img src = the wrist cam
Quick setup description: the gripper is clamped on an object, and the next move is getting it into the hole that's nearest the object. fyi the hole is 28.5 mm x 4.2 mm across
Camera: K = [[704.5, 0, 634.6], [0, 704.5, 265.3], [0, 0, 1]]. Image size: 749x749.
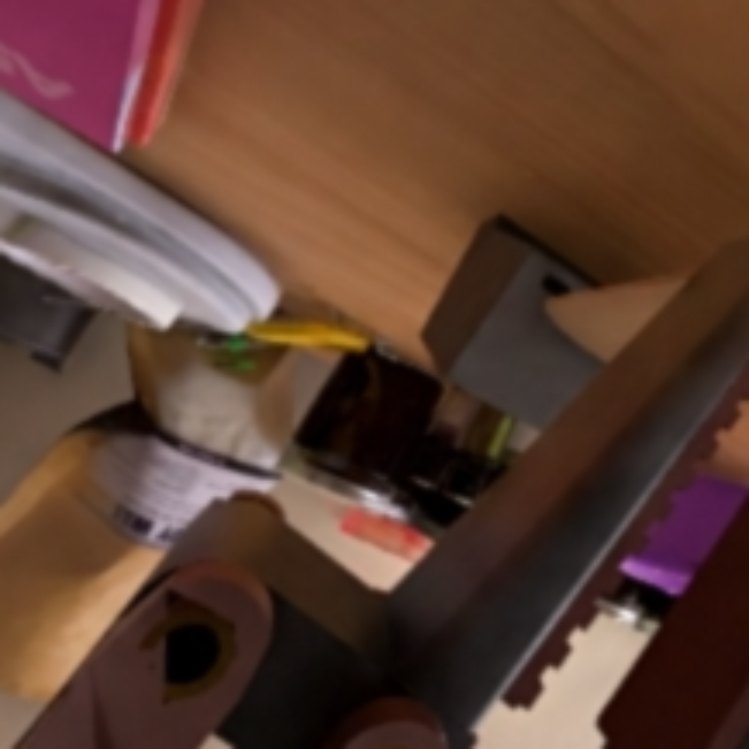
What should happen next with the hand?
Tilt the object's rear end 14.7 degrees down in the image, pivoting on its leading end. Roll it 8.7 degrees counterclockwise, as seen from its rear end. Shift the object 5.1 mm right and 6.4 mm up in the image. Then slide it straight in.
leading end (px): [570, 332]
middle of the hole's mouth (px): [583, 305]
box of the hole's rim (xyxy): [538, 272, 624, 337]
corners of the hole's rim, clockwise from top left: [547, 272], [624, 324], [616, 337], [538, 285]
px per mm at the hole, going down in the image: 3.5
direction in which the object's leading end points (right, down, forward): [-0.42, 0.09, 0.90]
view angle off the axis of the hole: 24.2 degrees
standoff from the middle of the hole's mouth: 3.0 mm
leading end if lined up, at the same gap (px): [587, 308]
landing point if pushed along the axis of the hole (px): [566, 330]
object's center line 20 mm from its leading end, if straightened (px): [596, 353]
